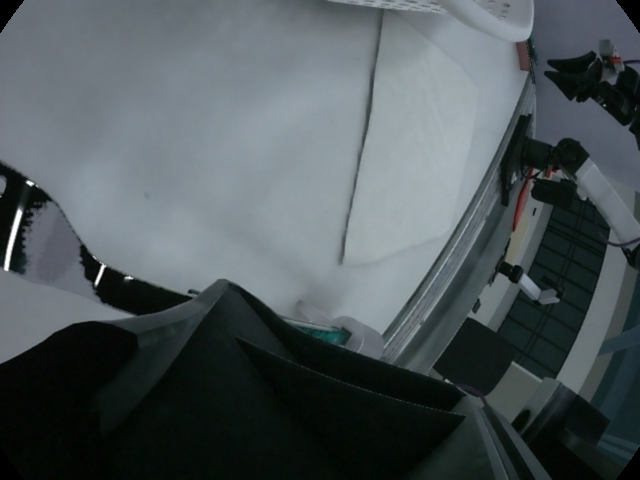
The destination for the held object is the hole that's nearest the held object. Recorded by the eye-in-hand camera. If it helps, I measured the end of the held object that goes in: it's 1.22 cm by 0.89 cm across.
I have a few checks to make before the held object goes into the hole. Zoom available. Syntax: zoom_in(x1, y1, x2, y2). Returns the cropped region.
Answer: zoom_in(270, 280, 370, 380)
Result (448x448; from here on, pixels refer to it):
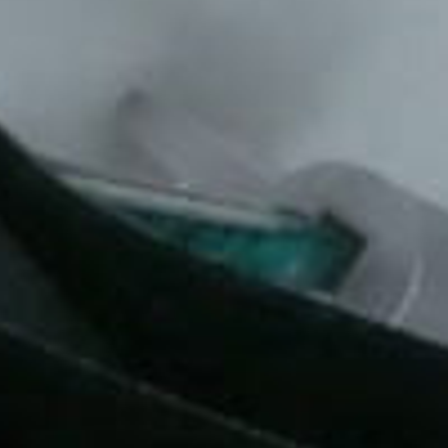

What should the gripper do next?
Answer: Tilt the held object's tail end 5.4° up in the image and 7.1° away from the camera, pivoting on its leading end. Twist it 2.5° counterclockwise, as seen from its tail end. Shift the held object 1 mm up in the image and 1 mm toward the camera. Then slide it straight in.

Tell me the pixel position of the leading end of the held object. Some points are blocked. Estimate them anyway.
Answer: x=305, y=259

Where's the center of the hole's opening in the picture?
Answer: x=322, y=259

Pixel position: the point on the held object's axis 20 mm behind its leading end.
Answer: x=247, y=252

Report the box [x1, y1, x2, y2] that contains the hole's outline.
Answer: [274, 206, 371, 313]

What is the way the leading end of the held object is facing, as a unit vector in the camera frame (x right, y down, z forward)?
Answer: [0.44, 0.37, 0.82]

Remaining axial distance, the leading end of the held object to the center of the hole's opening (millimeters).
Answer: 3 mm

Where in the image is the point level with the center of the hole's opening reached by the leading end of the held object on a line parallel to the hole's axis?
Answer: x=313, y=262
